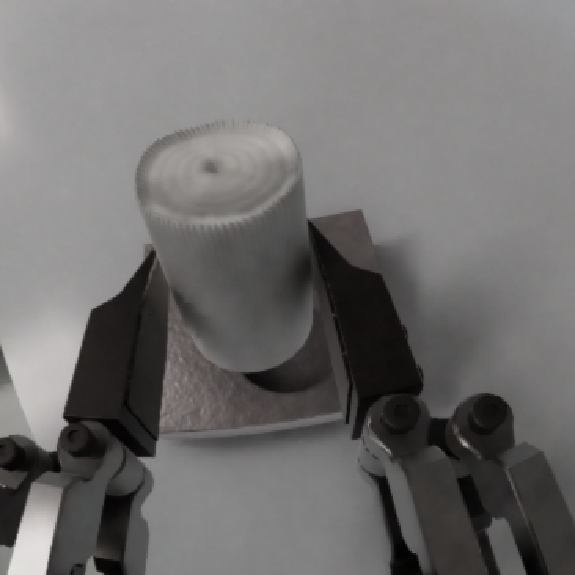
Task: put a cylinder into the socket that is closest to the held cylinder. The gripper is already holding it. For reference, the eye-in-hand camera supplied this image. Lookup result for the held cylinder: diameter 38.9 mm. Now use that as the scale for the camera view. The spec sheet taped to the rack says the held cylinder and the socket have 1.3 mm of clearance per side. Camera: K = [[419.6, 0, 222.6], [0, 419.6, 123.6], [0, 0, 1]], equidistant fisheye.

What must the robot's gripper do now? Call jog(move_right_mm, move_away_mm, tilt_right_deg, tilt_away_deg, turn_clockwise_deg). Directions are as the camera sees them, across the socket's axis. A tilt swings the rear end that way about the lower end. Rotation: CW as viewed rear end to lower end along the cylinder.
jog(10.4, -1.7, 0, -12, 0)
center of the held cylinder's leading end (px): (251, 320)
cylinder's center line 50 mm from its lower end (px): (224, 207)
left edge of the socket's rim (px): (228, 347)
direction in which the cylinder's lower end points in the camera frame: [0.17, 0.84, 0.52]
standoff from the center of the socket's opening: 18.7 mm
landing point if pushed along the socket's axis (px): (256, 338)
